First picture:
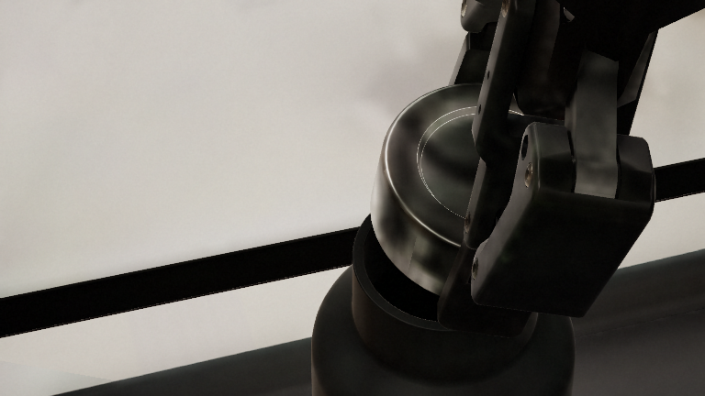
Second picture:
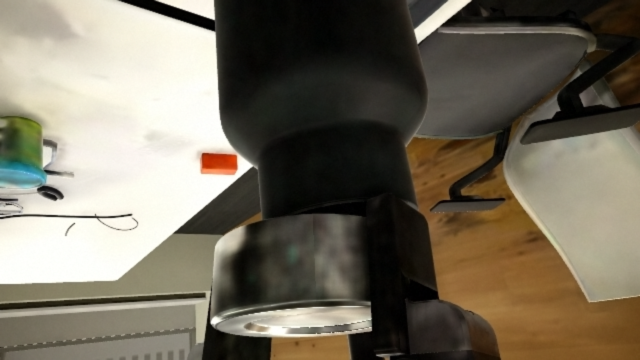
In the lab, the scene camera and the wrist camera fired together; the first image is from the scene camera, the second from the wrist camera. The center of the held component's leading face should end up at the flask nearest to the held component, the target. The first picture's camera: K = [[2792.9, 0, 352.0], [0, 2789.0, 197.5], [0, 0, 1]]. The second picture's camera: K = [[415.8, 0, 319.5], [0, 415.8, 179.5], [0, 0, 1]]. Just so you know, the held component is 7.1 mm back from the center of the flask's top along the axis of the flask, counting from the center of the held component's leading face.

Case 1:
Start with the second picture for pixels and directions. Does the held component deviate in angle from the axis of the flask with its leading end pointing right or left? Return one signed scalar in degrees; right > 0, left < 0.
4
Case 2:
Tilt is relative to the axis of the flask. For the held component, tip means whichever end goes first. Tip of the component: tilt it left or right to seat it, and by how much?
Left by 4°
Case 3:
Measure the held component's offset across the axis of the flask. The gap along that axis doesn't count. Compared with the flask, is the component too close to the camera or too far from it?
Too close
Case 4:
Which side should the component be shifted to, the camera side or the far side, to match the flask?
The far side, 2.7 mm.
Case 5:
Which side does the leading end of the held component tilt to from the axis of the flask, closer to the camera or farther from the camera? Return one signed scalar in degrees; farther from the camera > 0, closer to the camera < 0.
7
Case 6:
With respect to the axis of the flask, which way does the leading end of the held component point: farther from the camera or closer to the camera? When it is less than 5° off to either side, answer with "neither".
farther
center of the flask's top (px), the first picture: [447, 255]
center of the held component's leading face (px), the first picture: [479, 219]
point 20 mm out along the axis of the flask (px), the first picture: [449, 205]
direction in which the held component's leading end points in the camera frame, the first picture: [-0.14, 0.62, 0.77]
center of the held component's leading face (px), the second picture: [311, 248]
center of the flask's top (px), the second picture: [340, 223]
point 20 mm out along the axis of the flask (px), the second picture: [350, 288]
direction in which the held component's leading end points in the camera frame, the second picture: [-0.05, -0.89, 0.45]
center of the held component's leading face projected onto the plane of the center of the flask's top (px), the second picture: [309, 225]
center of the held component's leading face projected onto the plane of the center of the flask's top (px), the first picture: [478, 236]
